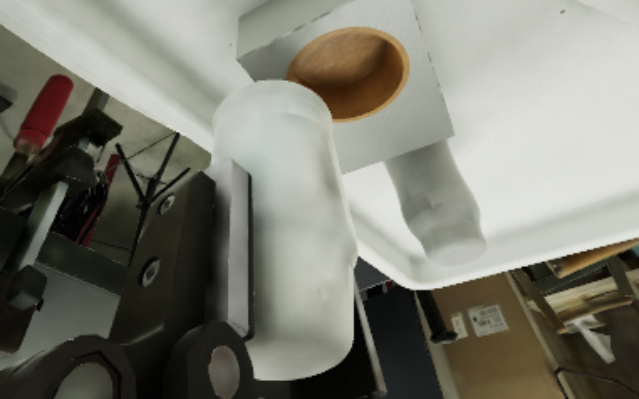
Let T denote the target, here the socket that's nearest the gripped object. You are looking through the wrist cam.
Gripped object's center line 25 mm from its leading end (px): (275, 181)
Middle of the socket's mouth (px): (346, 80)
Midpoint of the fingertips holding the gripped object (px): (269, 215)

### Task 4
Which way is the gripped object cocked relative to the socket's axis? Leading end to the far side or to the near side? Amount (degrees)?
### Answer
7° to the far side
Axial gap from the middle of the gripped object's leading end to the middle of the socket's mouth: 19.1 mm
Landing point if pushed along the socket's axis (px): (270, 94)
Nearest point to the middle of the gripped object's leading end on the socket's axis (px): (357, 114)
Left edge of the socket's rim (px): (291, 89)
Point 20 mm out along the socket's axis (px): (357, 116)

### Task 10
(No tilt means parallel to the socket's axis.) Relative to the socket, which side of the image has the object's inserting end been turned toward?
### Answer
Left
